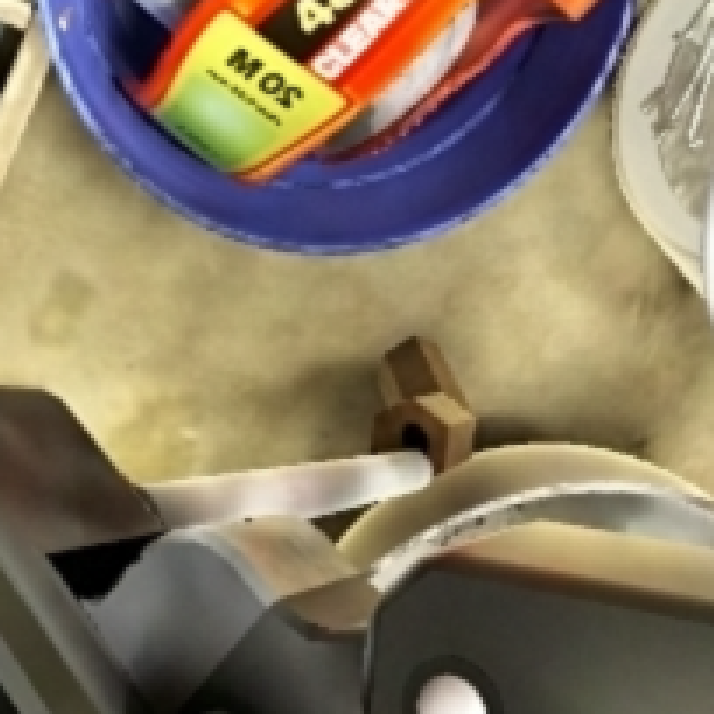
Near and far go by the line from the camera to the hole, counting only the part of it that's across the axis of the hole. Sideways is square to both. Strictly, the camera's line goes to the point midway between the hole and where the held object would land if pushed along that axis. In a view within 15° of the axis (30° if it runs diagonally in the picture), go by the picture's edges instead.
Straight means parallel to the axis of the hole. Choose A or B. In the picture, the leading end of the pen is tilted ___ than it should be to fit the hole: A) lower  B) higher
A
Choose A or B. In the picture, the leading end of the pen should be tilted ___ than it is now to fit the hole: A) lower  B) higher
B
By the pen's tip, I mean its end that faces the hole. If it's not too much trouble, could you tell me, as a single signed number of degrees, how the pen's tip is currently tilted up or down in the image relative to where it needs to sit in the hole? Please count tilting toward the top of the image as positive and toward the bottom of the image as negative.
-4°
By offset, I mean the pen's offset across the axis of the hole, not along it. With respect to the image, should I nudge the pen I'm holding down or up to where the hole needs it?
up
